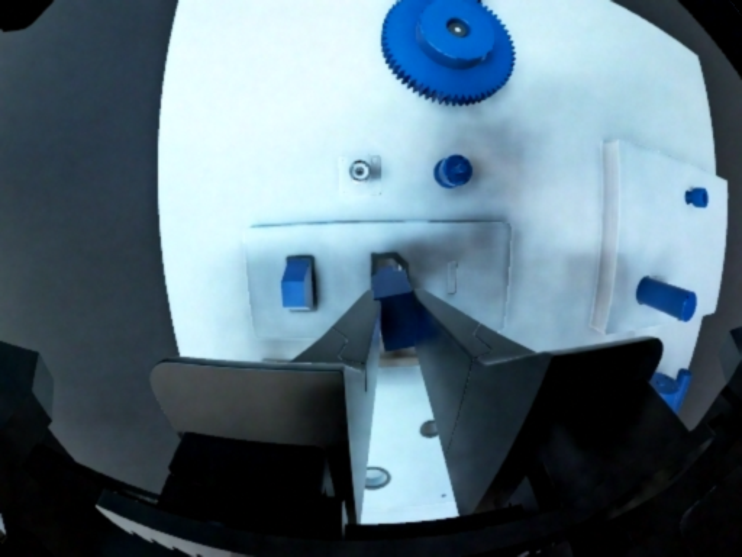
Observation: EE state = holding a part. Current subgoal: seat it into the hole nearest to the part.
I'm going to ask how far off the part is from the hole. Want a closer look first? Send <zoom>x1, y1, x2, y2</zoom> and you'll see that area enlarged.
<zoom>310, 220, 460, 370</zoom>
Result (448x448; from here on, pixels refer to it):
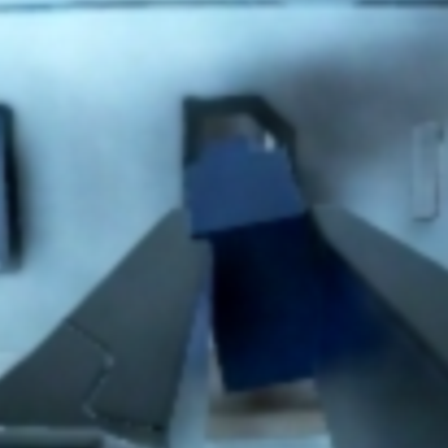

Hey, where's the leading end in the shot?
(242, 193)

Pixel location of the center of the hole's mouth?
(239, 180)

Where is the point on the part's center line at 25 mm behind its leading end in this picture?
(261, 300)

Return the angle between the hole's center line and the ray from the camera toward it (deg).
14°

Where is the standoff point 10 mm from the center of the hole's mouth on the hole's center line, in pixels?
(246, 198)

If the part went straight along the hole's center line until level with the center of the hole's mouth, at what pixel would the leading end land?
(236, 178)

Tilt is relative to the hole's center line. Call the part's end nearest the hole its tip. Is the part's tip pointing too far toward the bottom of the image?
No

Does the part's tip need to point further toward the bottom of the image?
Yes

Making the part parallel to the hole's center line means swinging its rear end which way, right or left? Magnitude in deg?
0°

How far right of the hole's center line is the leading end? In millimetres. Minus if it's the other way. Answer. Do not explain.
-0.4

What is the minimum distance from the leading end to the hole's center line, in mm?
0.5 mm
